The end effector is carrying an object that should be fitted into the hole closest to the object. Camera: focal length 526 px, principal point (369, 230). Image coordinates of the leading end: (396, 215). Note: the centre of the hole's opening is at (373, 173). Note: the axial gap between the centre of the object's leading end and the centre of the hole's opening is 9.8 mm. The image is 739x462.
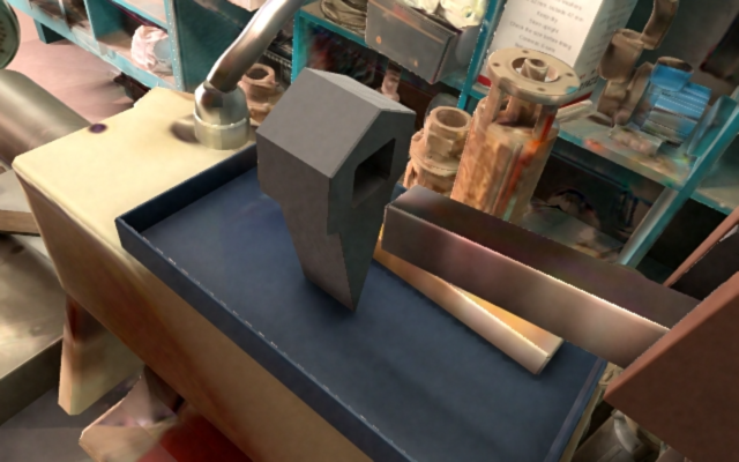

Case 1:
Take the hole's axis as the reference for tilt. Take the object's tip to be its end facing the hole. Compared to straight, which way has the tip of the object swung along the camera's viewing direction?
Away from the camera
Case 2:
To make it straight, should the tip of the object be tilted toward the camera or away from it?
The tip should be tilted 5° toward the camera.
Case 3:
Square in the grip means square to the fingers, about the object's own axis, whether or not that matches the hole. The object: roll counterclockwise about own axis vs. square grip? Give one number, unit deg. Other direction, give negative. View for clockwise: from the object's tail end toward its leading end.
-5
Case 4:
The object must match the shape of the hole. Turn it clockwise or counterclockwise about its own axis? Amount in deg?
11° counterclockwise
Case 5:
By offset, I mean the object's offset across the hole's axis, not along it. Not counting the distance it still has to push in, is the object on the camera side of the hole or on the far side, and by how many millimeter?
On the far side, 6.3 mm.
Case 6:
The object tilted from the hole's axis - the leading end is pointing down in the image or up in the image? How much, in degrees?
7° down
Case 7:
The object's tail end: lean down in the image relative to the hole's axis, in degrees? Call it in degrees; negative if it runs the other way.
-7
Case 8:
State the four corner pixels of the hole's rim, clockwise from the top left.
(355, 167), (396, 135), (389, 179), (350, 211)
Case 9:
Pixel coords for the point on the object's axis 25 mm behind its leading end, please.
(476, 251)
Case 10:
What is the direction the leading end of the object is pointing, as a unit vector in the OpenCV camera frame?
[-0.81, -0.39, 0.44]
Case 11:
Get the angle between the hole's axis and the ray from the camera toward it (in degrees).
66
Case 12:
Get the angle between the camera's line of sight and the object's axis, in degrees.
66
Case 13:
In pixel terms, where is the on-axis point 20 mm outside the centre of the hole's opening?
(433, 209)
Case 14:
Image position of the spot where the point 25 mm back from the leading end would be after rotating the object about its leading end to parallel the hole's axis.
(472, 262)
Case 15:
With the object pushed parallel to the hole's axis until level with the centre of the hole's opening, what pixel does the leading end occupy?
(368, 198)
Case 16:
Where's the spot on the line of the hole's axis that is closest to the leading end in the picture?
(402, 190)
